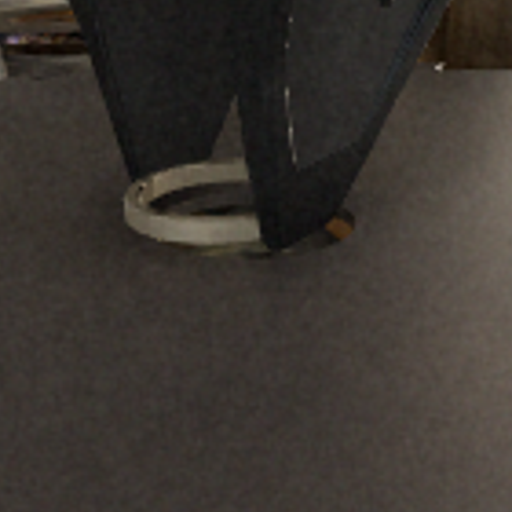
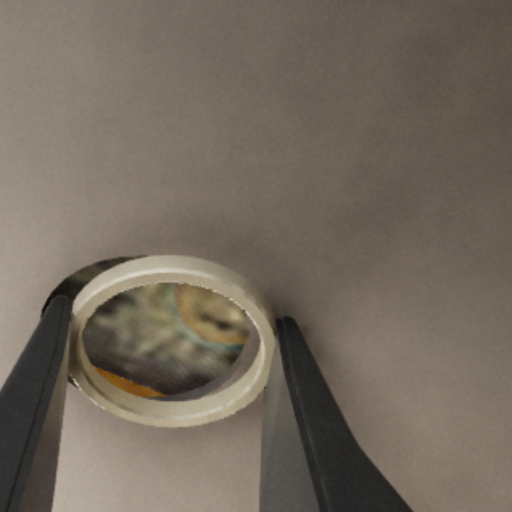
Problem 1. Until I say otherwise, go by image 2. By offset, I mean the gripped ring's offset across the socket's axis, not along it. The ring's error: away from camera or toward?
Toward the camera.

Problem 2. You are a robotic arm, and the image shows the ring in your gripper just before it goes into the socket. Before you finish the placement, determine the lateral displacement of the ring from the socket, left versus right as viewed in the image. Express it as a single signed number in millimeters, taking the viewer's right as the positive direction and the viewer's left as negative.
+4 mm

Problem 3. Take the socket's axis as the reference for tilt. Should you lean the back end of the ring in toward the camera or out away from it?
away

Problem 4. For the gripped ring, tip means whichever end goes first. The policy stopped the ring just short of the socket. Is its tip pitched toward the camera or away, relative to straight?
Its tip is pitched away from the camera.

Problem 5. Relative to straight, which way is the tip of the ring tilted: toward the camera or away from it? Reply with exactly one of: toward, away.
away
